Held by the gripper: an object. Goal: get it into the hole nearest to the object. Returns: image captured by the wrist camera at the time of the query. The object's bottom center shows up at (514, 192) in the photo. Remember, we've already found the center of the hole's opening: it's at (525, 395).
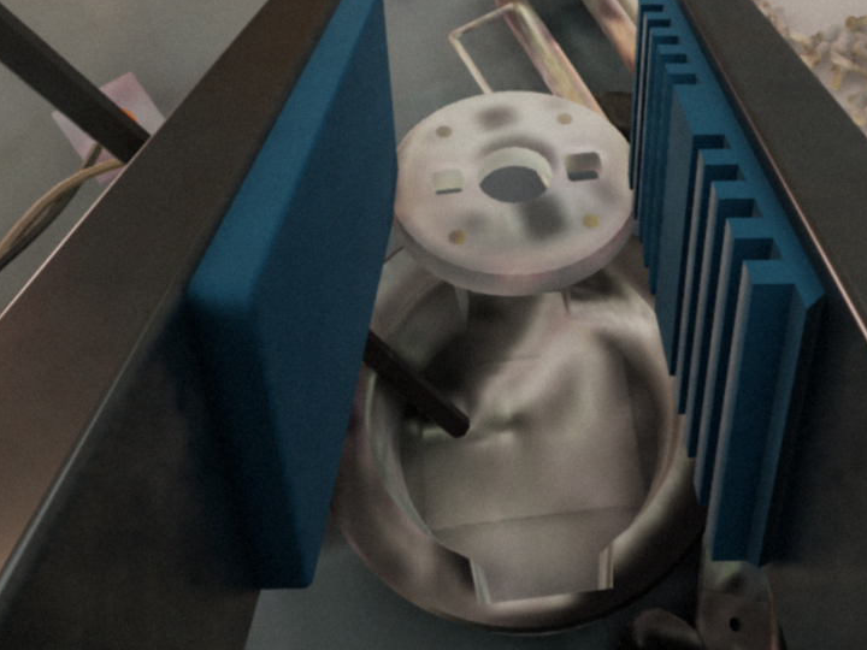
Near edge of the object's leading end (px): (524, 295)
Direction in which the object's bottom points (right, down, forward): [-0.02, 0.66, 0.75]
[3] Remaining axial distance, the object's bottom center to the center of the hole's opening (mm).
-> Can't tell exactly from nearly end-on: probably 15 to 26 mm. A side view would settle it.
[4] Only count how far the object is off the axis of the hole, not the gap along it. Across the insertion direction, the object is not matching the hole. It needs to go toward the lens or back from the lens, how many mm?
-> Toward the lens, 15 mm.
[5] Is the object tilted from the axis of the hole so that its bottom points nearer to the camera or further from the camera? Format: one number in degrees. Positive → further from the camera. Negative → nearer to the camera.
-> -14
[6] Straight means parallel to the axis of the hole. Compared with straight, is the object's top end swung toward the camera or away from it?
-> The top end is swung away from the camera.
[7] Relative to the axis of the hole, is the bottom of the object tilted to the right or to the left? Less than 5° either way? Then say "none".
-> none
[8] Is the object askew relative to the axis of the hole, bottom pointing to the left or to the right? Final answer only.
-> Left
